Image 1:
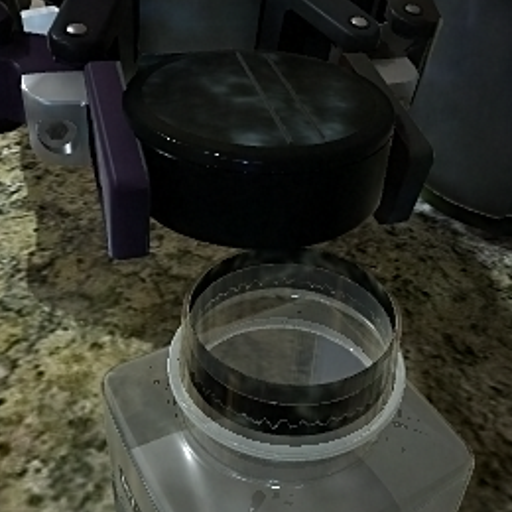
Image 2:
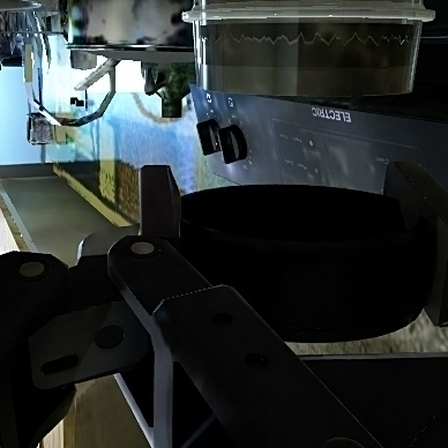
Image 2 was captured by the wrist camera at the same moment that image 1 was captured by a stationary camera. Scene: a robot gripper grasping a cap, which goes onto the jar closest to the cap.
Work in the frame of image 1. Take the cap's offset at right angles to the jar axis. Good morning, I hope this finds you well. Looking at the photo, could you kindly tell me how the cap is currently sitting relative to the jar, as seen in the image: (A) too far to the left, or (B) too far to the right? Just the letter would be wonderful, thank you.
A
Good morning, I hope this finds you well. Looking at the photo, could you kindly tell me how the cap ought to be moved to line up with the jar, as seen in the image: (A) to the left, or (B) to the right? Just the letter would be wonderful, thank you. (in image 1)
B
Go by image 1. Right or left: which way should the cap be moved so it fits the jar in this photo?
right
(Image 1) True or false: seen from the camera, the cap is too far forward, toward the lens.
False
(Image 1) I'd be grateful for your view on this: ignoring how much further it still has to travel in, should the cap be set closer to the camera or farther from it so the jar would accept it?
closer
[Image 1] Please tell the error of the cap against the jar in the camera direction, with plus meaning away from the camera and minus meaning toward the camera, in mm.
+13.5 mm
